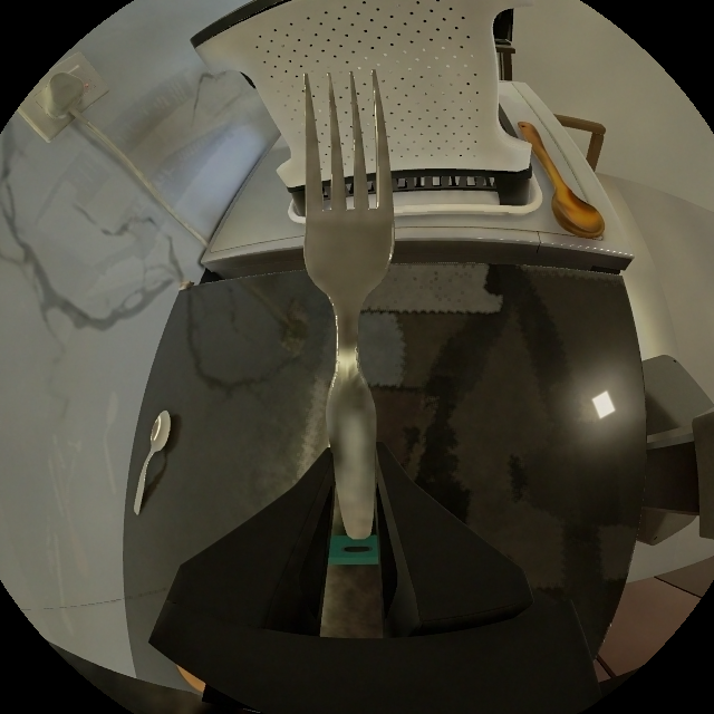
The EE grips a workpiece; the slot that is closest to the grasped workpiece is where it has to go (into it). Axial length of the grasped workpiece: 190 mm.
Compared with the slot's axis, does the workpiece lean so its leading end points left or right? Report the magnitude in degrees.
Left, 4 deg
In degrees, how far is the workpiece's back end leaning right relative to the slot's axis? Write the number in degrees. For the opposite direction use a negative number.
4
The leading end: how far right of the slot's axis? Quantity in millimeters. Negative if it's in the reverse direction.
5.0
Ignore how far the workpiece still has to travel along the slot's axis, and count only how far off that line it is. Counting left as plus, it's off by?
-5.0 mm
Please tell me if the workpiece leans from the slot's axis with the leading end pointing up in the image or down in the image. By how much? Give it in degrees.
Down, 17 deg
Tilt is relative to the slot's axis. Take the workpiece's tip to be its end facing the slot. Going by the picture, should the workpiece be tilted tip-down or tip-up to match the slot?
tip-up
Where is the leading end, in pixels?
(359, 538)
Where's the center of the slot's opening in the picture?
(356, 549)
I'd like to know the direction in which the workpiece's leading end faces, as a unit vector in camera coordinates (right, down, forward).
[0.04, 0.91, 0.42]
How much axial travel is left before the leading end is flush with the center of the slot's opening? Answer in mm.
Hard to tell from nearly end-on: roughly 24 to 44 mm. A side view would settle it.
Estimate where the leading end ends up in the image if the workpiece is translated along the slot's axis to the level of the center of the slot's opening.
(364, 549)
